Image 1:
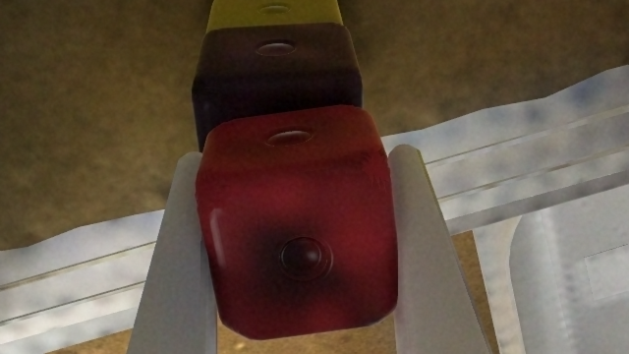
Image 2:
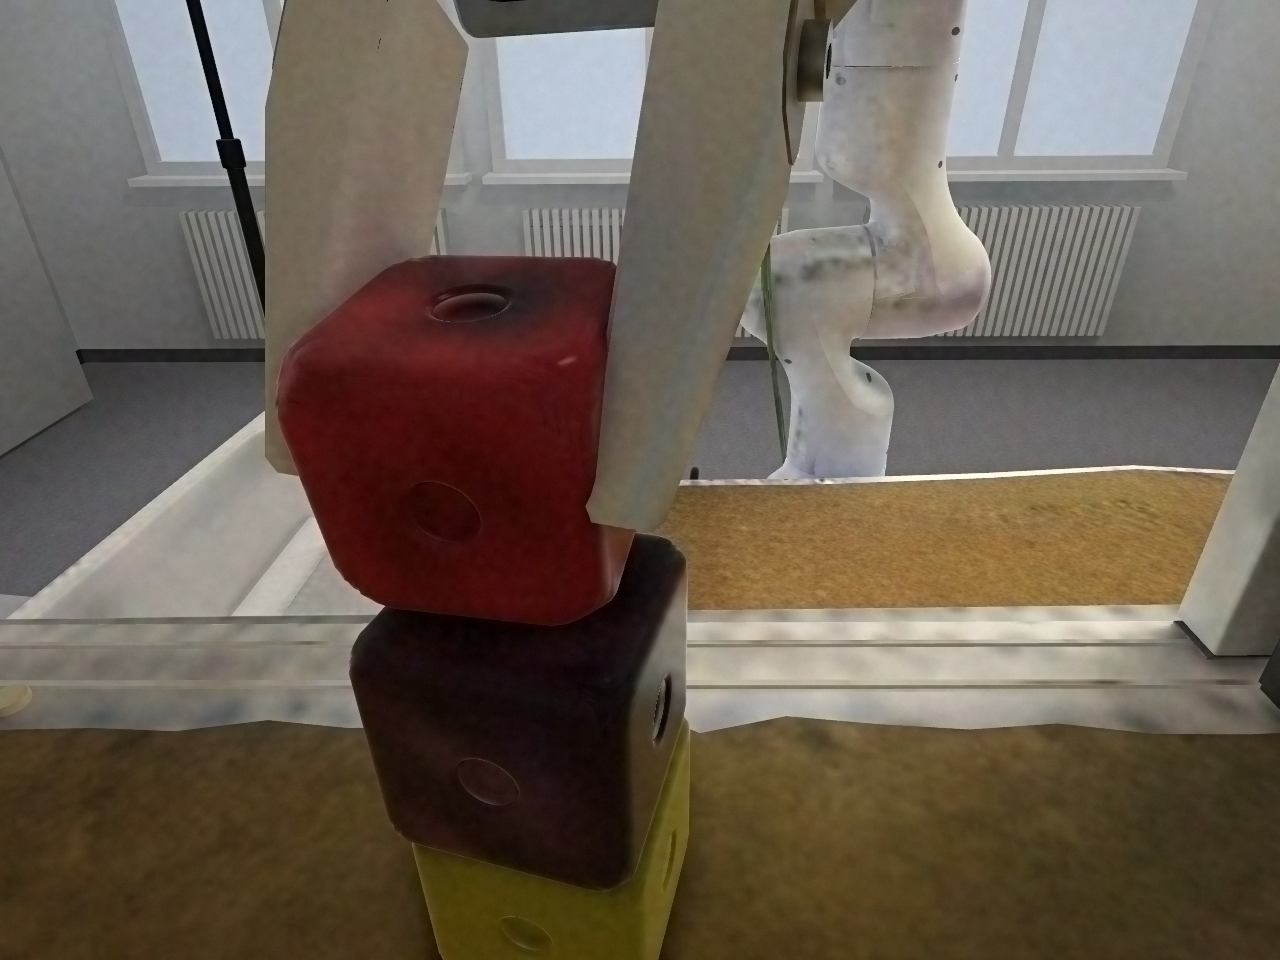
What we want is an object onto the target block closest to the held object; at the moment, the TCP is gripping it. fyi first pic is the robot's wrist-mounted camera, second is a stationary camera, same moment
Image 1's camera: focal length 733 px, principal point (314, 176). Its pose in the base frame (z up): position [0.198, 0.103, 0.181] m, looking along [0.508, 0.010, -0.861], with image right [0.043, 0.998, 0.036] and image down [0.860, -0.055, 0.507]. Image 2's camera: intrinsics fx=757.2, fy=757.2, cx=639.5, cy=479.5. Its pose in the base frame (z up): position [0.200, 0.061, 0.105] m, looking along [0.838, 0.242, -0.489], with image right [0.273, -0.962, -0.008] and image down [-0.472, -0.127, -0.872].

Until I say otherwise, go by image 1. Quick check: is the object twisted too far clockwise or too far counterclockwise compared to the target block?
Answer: counterclockwise

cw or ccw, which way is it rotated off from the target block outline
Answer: ccw

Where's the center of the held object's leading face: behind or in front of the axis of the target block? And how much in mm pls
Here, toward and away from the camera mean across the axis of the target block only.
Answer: 3.8 mm behind

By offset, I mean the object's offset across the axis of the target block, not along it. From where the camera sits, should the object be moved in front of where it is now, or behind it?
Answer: in front

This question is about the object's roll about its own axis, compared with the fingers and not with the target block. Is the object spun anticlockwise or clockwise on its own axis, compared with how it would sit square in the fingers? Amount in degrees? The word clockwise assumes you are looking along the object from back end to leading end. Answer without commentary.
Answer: 6° anticlockwise

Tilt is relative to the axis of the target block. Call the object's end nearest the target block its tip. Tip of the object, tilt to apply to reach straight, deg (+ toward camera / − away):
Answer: 7°

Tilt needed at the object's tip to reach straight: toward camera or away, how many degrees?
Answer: Toward, 7°

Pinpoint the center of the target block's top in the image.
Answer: (280, 156)

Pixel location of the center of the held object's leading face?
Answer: (298, 182)

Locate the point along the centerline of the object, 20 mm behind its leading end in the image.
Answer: (301, 225)

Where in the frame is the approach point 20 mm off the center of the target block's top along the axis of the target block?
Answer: (280, 207)

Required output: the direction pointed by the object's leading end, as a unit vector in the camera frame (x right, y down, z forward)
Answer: [-0.04, -0.39, 0.92]

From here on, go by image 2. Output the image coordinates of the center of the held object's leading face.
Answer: (515, 535)

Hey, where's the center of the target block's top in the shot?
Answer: (531, 583)

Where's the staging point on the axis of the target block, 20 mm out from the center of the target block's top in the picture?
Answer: (517, 446)

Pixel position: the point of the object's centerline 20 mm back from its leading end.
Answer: (489, 406)

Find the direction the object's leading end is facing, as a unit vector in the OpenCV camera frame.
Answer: [0.05, 0.81, 0.59]

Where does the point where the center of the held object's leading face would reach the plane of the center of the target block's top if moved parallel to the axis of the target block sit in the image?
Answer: (518, 562)

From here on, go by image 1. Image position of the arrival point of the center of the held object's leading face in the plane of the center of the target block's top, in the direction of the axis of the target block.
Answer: (298, 171)
